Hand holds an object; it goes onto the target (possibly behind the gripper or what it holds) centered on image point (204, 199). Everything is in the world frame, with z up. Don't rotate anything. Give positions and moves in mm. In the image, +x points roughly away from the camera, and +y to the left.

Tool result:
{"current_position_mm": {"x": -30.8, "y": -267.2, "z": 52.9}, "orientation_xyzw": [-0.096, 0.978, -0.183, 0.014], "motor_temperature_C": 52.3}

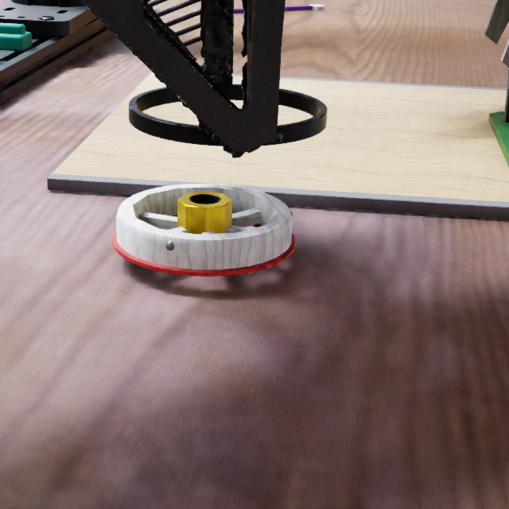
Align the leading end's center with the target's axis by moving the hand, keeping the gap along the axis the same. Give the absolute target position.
{"x": -33.5, "y": -259.3, "z": 52.9}
